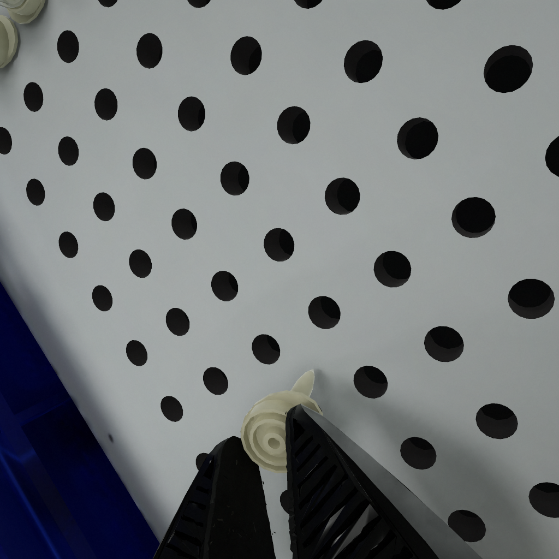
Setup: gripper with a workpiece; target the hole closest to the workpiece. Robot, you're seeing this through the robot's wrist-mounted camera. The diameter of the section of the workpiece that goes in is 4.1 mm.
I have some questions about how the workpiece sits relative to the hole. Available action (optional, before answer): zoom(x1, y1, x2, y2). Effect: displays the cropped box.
zoom(180, 230, 390, 440)
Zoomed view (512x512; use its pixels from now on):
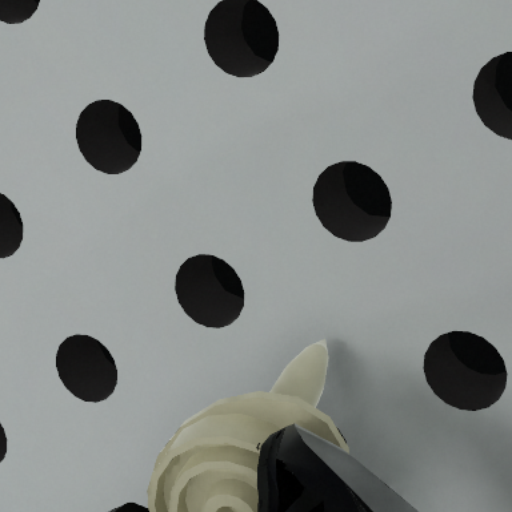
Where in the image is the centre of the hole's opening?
(351, 201)
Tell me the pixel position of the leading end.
(325, 338)
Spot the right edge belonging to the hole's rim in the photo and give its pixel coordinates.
(392, 207)
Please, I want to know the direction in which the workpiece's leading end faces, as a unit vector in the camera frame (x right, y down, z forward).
[0.30, -0.27, 0.92]
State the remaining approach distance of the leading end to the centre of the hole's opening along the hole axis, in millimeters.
2.9 mm
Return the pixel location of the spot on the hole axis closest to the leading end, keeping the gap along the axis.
(343, 208)
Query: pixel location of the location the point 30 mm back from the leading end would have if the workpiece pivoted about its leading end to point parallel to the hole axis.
(218, 447)
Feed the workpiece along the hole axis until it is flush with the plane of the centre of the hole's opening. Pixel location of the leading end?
(333, 330)
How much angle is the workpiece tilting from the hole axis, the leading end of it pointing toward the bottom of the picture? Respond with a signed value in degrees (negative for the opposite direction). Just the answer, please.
-3
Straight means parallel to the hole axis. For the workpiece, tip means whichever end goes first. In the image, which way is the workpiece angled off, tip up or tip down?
Tip up
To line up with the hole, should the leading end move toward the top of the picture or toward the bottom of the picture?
up
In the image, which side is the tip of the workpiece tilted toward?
Left
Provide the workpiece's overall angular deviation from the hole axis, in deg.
8 degrees
